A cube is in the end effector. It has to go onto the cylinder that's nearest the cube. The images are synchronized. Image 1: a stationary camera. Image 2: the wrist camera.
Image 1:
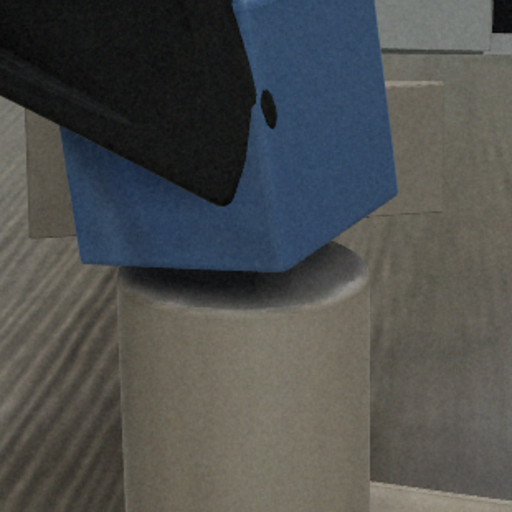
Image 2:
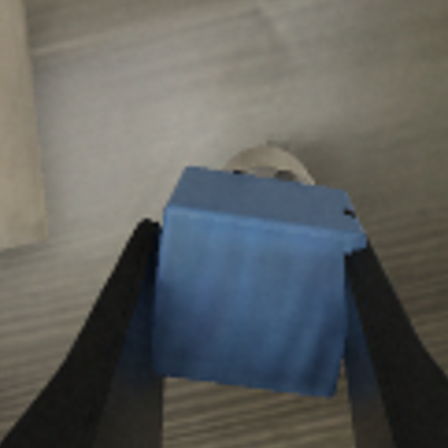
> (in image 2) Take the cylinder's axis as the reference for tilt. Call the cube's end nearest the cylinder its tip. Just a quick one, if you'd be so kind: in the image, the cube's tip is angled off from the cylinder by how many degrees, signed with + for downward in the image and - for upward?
-7°
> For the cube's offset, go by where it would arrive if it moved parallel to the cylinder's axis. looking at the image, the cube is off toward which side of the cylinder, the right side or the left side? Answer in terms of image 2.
the left side
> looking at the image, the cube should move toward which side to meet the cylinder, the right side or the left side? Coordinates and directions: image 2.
the right side
